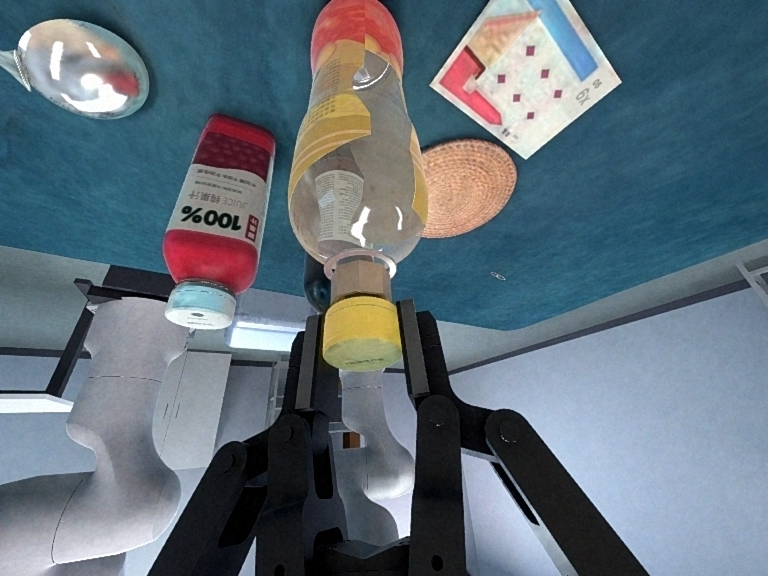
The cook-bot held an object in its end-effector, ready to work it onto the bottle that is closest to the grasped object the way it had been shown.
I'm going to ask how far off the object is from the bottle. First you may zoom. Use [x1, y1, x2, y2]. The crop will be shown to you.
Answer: [310, 260, 420, 370]
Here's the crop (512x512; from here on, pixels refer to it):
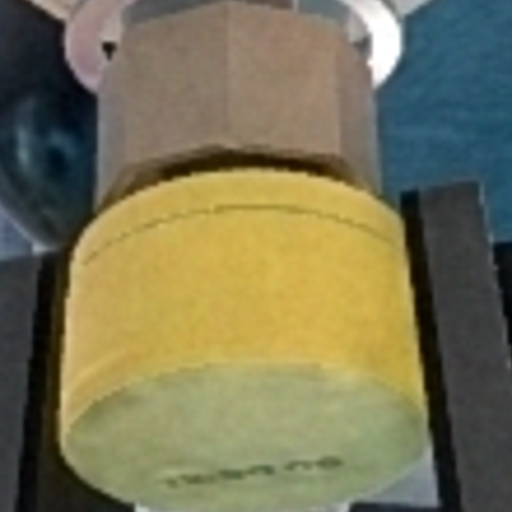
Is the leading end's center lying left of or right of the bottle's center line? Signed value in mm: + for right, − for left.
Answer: +1
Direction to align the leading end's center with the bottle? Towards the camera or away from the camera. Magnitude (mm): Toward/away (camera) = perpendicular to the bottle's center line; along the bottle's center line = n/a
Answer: Towards, 2 mm
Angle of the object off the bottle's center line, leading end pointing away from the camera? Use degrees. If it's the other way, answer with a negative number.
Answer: +10
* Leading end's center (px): (247, 269)
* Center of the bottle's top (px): (239, 206)
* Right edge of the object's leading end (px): (418, 264)
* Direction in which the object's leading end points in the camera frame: [-0.06, -0.79, 0.61]
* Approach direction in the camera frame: [-0.06, -0.89, 0.46]
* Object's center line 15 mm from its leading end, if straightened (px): (251, 439)
